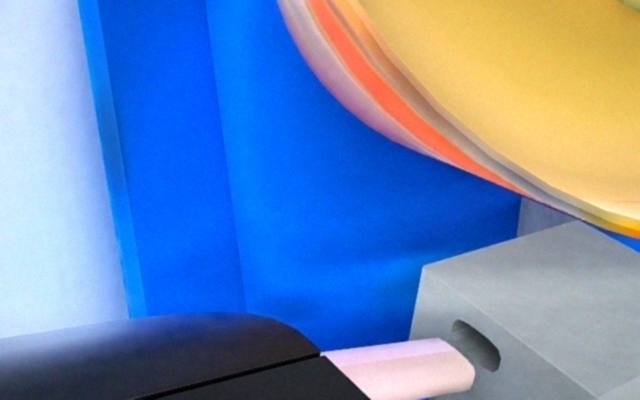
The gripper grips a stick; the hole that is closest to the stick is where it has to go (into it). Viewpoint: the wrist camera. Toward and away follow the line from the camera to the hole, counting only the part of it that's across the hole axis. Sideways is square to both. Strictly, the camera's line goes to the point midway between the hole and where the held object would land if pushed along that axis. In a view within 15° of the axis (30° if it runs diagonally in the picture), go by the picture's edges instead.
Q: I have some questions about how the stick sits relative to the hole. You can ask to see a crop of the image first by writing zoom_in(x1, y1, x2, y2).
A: zoom_in(310, 160, 550, 400)
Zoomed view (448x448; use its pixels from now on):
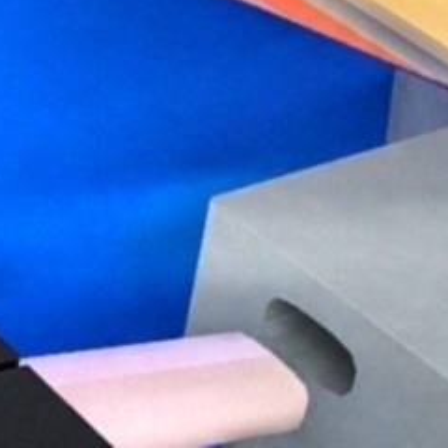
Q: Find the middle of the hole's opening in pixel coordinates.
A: (308, 345)
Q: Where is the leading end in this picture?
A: (276, 378)
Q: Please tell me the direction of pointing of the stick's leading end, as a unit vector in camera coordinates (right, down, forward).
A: [0.85, 0.01, 0.52]
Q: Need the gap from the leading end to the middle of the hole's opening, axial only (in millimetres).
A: 7.8 mm
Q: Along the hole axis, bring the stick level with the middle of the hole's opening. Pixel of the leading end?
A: (333, 354)
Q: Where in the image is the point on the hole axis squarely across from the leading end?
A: (252, 368)
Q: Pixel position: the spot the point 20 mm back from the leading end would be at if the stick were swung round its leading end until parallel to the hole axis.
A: (113, 445)
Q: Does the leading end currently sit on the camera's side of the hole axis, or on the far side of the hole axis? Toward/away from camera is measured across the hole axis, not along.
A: Camera's side
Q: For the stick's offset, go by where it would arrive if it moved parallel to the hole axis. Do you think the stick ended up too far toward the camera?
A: Yes
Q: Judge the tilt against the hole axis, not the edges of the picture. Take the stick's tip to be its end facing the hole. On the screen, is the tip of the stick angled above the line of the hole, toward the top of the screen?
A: No
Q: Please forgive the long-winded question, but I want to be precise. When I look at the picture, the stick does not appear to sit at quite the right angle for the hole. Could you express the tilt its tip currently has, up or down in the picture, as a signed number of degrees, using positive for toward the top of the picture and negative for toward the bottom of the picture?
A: -10°
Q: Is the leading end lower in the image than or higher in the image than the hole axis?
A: Lower
